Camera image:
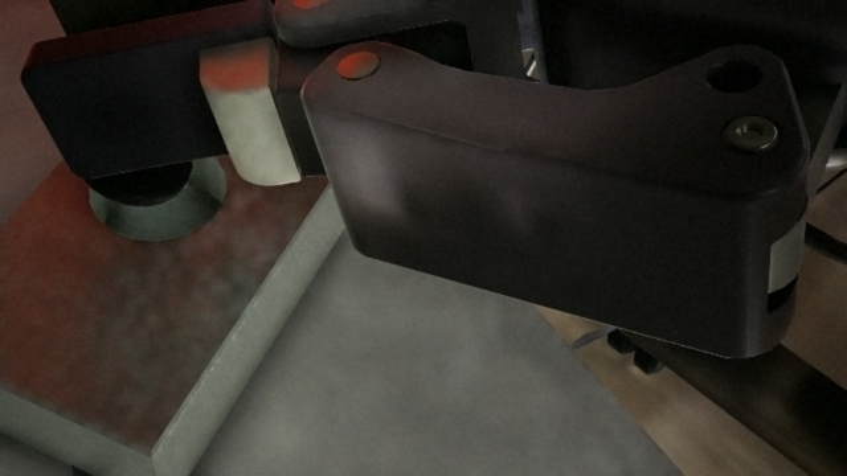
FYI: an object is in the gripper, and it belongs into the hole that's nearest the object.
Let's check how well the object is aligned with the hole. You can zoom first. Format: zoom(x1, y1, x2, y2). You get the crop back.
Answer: zoom(0, 0, 360, 360)
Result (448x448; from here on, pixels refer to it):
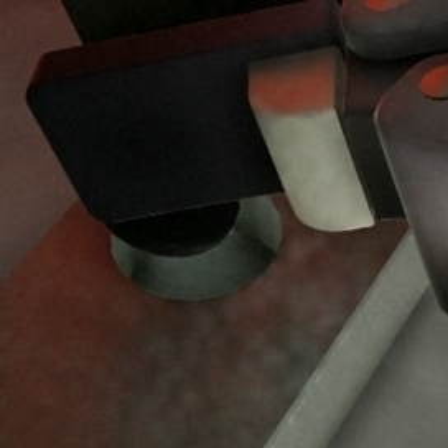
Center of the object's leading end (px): (164, 204)
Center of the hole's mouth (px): (197, 234)
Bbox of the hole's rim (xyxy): [111, 172, 281, 300]
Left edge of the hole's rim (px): (110, 249)
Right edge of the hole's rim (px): (280, 219)
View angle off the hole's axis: 41°
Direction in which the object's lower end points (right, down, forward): [-0.39, 0.61, 0.69]
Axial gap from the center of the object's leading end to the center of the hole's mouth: 4 mm
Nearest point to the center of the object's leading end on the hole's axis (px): (193, 216)
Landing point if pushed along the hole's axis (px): (168, 222)
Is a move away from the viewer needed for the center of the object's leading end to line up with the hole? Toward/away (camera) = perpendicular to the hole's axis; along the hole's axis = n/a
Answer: No
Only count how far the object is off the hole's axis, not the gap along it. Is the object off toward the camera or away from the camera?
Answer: away from the camera
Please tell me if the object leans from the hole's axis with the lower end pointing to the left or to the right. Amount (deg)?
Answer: Left, 19°
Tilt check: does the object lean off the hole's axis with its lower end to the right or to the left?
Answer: Left
